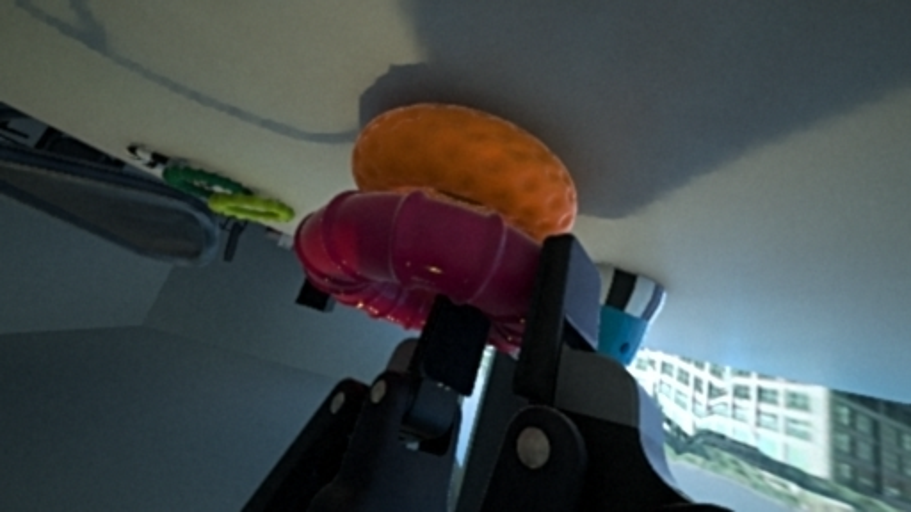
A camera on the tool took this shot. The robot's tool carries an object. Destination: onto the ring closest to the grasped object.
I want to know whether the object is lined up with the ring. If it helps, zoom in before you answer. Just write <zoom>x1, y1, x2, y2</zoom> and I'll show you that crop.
<zoom>290, 70, 650, 430</zoom>
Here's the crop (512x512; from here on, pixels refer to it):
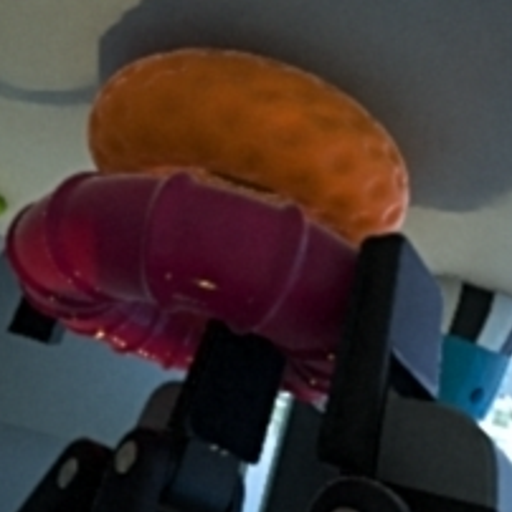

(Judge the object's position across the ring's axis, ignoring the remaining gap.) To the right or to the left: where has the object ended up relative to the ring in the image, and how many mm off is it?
To the right, 1.2 mm

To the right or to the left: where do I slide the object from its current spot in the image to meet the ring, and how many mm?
To the left, 1.2 mm

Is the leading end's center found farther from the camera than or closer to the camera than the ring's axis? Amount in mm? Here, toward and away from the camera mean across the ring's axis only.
Can't tell exactly from this view: somewhere between 7.0 mm closer and 3.0 mm farther. I'd look again from closer, or from another side.

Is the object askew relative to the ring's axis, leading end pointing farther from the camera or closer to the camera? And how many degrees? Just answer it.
12 degrees farther

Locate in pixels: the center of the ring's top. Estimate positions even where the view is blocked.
(231, 222)

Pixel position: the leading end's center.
(221, 268)

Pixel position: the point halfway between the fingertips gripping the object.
(327, 273)

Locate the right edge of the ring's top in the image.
(357, 263)

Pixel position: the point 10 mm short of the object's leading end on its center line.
(211, 302)

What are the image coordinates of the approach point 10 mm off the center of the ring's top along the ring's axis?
(221, 255)

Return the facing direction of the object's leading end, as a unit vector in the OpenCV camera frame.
[0.25, -0.87, 0.42]

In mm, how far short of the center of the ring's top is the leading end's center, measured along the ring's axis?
14.1 mm

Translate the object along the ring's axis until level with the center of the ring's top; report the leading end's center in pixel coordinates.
(236, 220)

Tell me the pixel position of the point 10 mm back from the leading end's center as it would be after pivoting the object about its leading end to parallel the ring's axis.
(210, 304)
